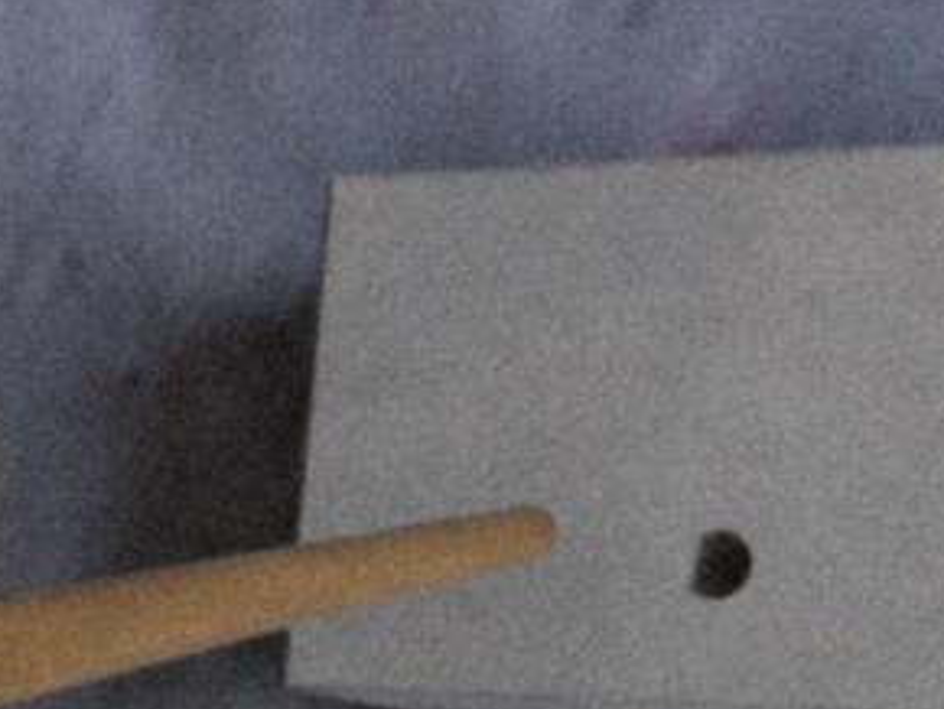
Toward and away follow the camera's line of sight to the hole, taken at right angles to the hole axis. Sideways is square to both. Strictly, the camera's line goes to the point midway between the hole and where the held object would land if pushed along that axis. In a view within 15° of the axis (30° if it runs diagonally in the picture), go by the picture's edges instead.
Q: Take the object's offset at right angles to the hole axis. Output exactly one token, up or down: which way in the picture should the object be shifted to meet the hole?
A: up

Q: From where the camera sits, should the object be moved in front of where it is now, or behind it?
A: in front

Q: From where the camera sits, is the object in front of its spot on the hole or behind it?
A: behind

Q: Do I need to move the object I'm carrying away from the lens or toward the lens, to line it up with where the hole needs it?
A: I need to move it toward the lens.

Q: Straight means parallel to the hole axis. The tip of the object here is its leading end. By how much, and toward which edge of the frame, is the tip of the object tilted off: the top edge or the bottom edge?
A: 9° toward the top edge

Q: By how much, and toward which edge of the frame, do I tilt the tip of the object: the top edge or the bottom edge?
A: 9° toward the bottom edge

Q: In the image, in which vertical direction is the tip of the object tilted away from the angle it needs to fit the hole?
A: Up

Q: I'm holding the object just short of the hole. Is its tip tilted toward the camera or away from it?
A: Away from the camera.

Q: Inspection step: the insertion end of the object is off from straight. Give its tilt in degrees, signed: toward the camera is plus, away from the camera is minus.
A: -7°
